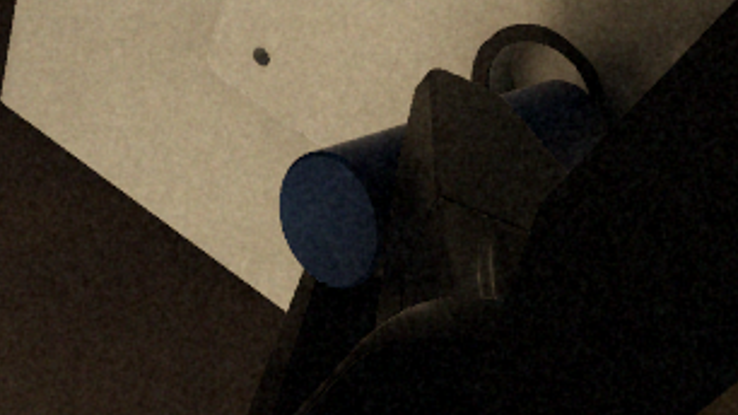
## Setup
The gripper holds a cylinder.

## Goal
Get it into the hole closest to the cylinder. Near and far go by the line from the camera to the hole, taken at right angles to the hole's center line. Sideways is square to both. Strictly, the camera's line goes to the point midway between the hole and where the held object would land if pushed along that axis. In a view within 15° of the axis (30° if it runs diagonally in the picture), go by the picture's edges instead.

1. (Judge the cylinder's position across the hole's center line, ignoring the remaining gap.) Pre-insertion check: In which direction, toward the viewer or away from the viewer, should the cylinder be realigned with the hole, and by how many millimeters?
Away from the viewer, 2.0 mm
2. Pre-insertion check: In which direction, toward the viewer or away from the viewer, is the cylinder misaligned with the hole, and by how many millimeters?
Toward the viewer, 2.0 mm
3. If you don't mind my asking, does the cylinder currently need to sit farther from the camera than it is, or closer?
farther
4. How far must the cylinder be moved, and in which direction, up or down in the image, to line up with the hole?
6.6 mm up
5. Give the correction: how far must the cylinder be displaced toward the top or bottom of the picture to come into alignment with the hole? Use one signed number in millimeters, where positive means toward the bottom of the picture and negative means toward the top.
-6.6 mm
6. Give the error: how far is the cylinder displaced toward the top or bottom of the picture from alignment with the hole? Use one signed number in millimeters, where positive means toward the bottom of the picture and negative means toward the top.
+6.6 mm
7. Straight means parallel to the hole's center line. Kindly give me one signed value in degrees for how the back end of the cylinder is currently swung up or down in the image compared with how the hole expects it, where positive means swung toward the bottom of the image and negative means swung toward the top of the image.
-14°
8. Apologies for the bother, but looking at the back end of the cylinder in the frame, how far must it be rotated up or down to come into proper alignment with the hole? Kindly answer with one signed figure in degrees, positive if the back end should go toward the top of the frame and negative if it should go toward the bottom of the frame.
-14°
